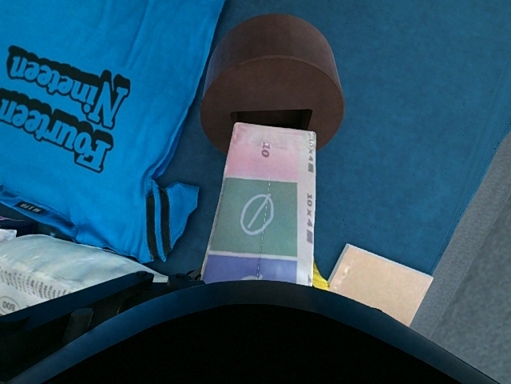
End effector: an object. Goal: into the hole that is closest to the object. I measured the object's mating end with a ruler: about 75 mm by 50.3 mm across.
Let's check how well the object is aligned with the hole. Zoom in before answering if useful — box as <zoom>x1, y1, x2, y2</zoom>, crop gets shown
<zoom>110, 60, 390, 340</zoom>
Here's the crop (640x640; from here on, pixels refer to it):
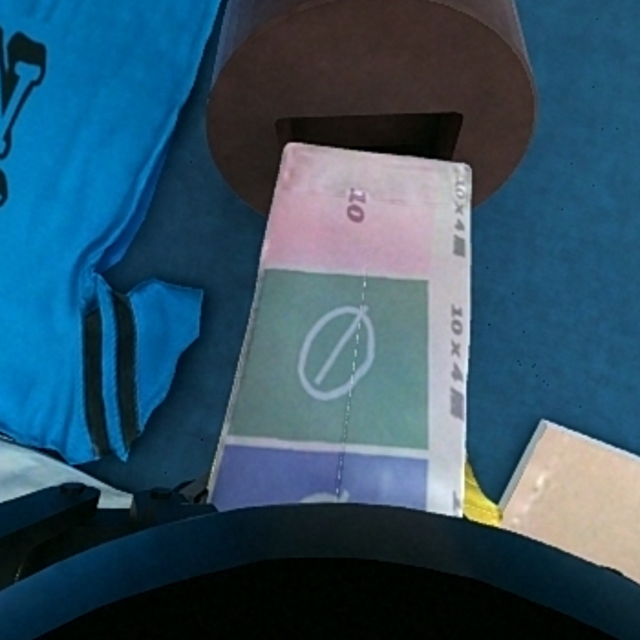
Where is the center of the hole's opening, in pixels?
(366, 161)
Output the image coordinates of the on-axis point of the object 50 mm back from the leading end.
(359, 289)
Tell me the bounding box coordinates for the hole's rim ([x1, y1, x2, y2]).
[271, 111, 466, 199]
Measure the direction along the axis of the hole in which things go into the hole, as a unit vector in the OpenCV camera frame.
[0.02, -0.93, 0.38]
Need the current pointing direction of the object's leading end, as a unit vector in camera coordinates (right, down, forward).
[0.13, -0.92, 0.36]
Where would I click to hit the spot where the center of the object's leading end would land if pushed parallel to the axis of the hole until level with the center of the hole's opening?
(370, 163)
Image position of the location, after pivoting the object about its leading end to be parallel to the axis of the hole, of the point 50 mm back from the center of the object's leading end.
(373, 289)
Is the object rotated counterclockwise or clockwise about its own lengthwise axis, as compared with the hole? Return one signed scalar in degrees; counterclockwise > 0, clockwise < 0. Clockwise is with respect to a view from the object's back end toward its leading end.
-6
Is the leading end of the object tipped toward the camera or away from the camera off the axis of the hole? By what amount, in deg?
0 deg
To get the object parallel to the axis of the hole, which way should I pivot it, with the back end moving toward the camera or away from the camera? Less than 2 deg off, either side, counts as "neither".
neither
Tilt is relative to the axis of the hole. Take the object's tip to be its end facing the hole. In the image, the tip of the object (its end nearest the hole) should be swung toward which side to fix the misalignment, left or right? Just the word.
left
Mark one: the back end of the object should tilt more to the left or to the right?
right
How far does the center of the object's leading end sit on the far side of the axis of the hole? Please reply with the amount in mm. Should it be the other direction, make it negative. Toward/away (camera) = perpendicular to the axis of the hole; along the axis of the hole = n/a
1.4
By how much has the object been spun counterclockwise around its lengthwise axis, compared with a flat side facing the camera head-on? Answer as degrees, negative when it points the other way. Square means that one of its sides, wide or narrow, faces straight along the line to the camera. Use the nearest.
-3
